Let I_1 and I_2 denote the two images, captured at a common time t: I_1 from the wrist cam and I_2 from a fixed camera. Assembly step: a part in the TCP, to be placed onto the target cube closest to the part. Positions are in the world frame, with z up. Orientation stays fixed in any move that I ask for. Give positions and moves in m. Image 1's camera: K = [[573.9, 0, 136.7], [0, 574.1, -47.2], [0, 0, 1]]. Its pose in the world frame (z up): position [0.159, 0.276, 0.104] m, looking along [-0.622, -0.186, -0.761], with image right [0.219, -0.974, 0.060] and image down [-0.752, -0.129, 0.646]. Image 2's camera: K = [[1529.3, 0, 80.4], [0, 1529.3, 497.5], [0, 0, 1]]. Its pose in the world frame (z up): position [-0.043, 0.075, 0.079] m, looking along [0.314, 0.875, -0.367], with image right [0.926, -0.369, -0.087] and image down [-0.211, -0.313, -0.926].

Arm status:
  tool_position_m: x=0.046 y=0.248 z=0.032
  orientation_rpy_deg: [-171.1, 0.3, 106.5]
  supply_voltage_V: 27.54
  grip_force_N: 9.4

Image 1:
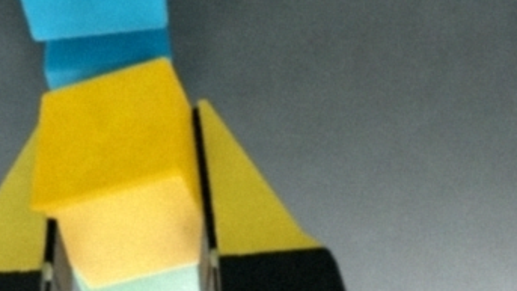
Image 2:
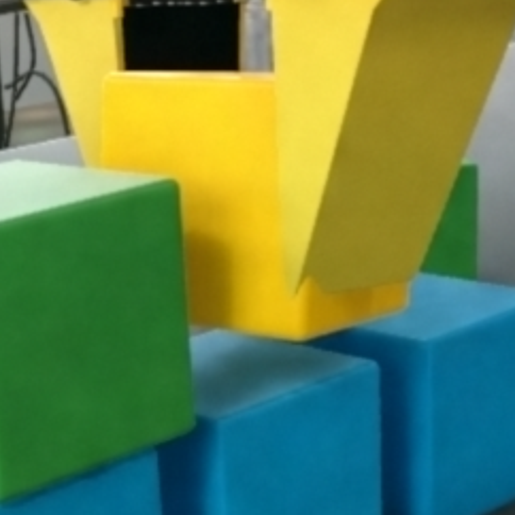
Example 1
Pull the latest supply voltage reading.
27.54 V
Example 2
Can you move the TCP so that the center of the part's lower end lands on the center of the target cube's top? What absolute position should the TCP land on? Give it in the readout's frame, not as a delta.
x=0.041 y=0.250 z=0.025
